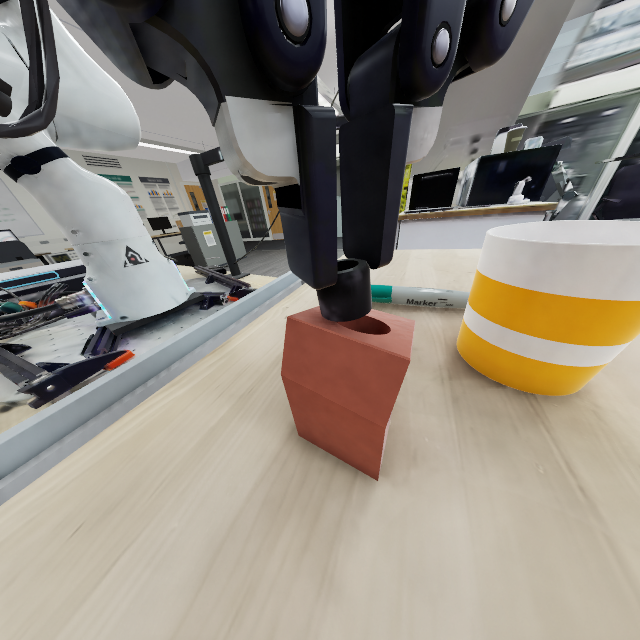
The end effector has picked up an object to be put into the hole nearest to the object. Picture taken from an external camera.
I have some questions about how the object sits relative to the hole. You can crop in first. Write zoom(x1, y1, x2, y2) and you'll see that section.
zoom(240, 180, 410, 350)
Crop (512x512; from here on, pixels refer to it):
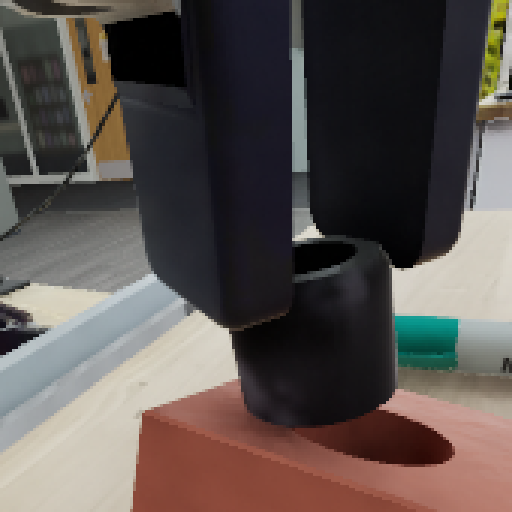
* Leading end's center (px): (318, 386)
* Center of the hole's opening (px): (366, 428)
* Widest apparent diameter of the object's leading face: 155 px
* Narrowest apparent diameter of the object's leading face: 72 px
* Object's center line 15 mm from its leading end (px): (304, 274)
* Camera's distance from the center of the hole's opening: 7.9 cm
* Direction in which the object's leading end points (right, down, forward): [0.18, 0.85, 0.49]
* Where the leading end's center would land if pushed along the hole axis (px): (311, 421)
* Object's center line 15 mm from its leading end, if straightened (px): (343, 270)
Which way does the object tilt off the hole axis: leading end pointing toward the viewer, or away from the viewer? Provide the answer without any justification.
Away
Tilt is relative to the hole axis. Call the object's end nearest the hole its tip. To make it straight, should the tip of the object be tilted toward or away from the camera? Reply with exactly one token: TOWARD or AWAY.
TOWARD
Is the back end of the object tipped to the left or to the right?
left
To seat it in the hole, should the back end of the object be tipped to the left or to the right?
right
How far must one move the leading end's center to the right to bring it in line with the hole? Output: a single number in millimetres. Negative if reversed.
+7
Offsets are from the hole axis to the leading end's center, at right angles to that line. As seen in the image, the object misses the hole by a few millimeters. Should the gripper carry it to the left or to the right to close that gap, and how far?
To the right, 7 mm
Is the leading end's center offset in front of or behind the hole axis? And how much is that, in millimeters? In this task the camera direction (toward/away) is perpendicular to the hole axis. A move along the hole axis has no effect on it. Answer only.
In front, 2 mm
